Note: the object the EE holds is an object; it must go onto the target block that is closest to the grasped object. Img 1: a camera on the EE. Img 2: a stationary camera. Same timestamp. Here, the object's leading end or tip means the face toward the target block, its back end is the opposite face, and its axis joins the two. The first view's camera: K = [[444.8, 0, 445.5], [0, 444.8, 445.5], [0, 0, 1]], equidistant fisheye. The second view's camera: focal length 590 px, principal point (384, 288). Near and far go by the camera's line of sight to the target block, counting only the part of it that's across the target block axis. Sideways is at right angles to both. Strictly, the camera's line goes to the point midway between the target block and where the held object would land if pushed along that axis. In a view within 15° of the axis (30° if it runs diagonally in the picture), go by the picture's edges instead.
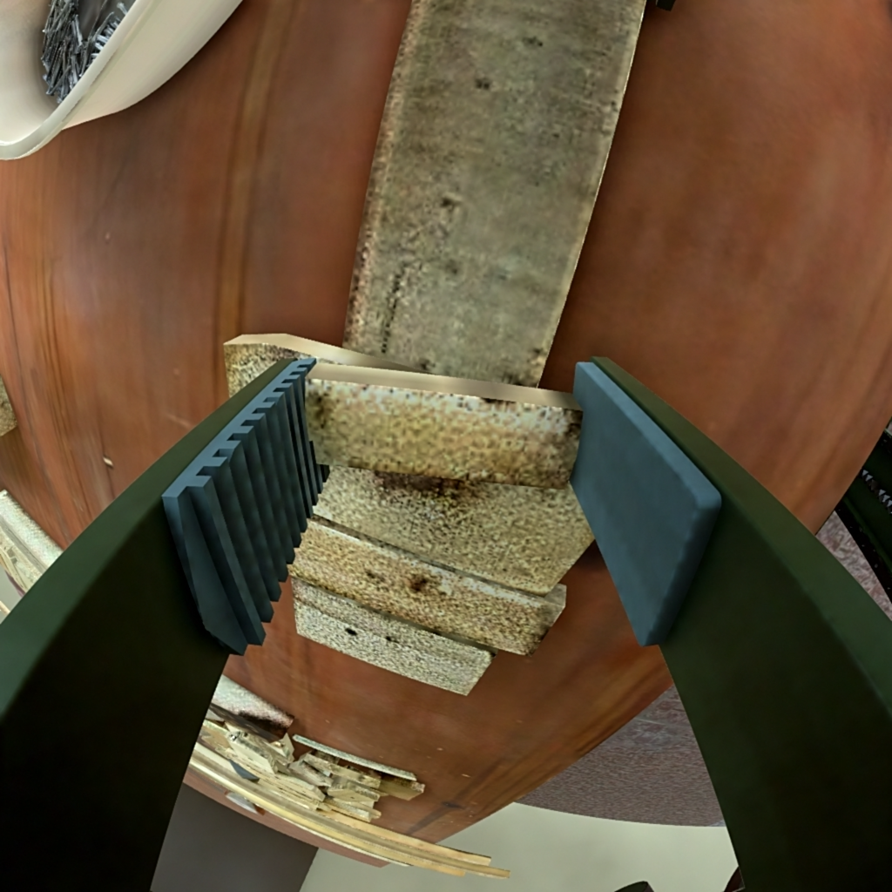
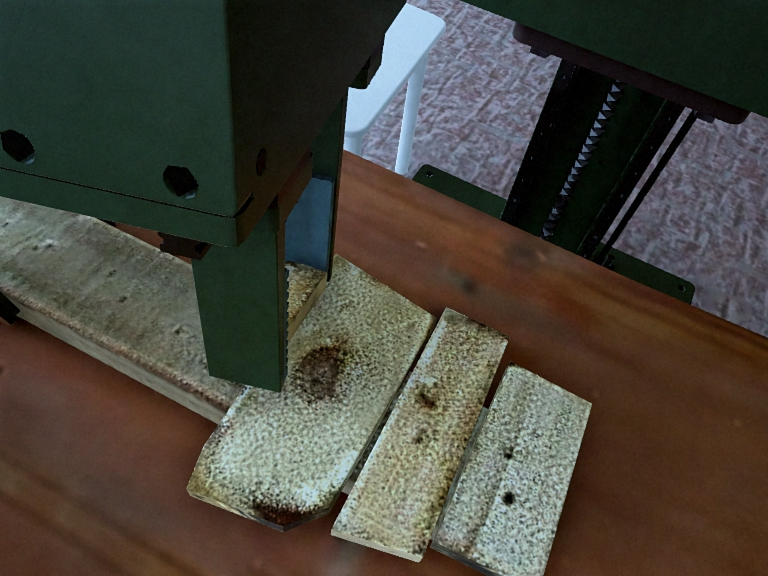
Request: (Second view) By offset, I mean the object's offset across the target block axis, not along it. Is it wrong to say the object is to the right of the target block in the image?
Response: Yes

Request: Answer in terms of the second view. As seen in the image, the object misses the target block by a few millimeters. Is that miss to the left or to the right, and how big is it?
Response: To the left, 14.9 mm

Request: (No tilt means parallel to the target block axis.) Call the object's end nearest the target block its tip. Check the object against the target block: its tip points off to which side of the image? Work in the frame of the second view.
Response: Left

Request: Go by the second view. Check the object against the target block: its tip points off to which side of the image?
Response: Left

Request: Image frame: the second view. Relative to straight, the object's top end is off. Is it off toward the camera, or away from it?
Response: away

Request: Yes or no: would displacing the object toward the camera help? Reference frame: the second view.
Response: Yes

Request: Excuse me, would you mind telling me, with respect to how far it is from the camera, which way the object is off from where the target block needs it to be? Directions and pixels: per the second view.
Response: Too far from the camera

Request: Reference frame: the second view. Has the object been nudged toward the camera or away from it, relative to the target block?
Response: Away from it
